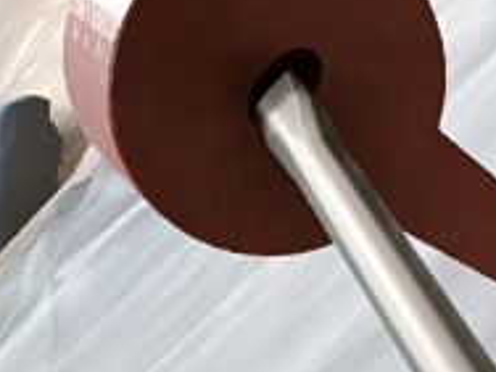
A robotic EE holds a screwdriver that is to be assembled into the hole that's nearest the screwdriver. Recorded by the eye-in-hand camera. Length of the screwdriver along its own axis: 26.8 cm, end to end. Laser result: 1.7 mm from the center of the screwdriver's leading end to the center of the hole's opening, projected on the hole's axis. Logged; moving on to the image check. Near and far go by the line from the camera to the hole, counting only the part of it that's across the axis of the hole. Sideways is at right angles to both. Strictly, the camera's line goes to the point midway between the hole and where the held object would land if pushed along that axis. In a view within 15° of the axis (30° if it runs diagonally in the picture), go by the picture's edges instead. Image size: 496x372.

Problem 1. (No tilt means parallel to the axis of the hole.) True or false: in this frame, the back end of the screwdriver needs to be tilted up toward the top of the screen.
True

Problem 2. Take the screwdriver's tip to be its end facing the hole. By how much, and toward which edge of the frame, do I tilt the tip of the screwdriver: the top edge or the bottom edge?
10° toward the bottom edge

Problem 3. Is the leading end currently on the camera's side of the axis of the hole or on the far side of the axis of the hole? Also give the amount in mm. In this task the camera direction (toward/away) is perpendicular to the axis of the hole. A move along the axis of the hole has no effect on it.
2 mm to the camera's side

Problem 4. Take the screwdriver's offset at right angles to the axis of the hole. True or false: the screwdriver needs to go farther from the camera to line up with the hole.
True
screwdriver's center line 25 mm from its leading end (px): (313, 153)
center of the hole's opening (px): (285, 88)
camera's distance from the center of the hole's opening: 26.0 cm
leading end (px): (272, 90)
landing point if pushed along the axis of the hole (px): (269, 88)
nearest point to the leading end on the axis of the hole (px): (288, 90)
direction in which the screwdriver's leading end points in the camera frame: [-0.35, -0.36, 0.86]
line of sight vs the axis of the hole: 20 degrees
